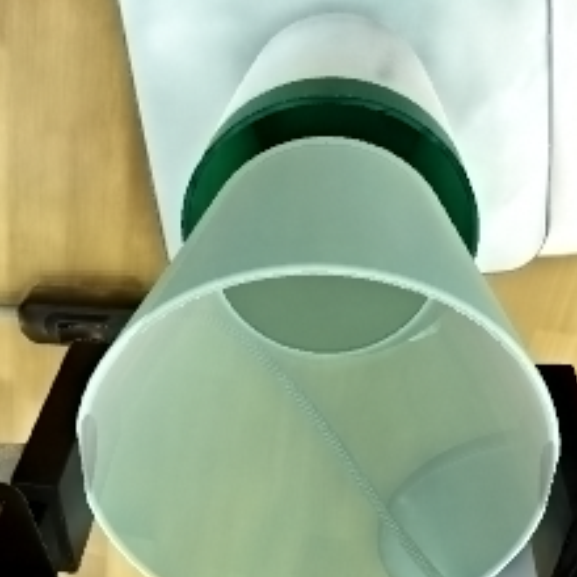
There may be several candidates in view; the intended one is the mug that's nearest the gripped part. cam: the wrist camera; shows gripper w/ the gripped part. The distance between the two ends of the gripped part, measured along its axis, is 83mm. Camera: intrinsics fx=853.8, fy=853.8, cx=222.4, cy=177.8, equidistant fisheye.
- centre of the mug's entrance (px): (329, 238)
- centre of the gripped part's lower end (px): (326, 251)
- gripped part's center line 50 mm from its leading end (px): (321, 369)
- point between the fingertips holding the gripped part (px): (322, 367)
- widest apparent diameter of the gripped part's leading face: 243 px
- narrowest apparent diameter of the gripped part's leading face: 219 px
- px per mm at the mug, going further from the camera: 3.5
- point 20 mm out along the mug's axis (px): (326, 282)
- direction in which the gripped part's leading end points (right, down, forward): [0.13, -0.36, 0.92]
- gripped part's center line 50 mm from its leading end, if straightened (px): (316, 384)
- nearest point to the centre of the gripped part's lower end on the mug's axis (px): (328, 255)

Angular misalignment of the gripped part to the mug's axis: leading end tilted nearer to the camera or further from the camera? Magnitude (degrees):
further, 4 degrees

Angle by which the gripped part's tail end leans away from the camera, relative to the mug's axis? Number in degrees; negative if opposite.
-4

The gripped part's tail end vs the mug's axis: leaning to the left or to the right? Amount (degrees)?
right, 1 degree
